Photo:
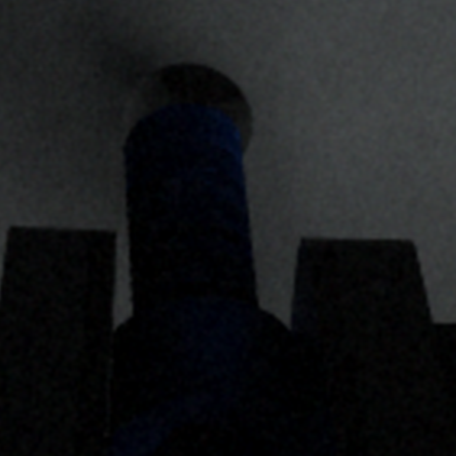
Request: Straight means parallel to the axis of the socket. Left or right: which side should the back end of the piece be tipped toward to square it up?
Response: Left
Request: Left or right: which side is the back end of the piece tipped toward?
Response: Right
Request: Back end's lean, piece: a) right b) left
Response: a
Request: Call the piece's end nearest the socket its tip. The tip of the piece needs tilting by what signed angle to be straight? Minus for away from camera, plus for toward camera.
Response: -16°
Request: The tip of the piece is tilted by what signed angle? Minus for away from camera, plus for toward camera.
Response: +16°
